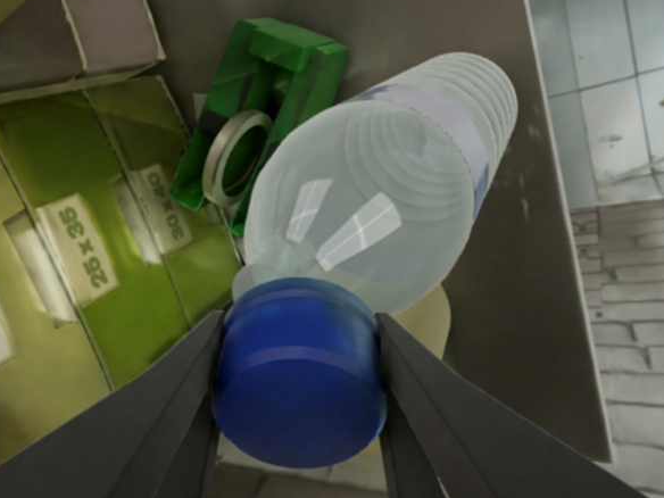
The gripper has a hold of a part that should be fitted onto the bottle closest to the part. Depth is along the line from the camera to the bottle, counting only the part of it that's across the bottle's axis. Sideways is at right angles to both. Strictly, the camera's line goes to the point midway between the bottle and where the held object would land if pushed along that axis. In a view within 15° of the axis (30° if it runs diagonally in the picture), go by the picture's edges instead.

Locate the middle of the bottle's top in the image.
[268, 303]
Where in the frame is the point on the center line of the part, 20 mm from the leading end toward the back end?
[297, 418]
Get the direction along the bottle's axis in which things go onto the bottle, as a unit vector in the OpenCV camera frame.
[0.48, -0.35, 0.80]
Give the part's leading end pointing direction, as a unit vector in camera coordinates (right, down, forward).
[0.06, -0.46, 0.88]
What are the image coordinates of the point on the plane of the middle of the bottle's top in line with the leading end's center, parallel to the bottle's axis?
[340, 288]
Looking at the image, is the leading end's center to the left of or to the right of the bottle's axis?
Right
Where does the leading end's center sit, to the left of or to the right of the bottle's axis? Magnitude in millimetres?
Right, 12 mm
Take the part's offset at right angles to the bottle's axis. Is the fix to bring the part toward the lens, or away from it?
Away from the lens, 22 mm.
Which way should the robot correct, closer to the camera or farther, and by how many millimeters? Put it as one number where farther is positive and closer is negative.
+22 mm
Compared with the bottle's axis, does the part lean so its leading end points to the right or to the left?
Left
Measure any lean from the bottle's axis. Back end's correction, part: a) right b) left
b
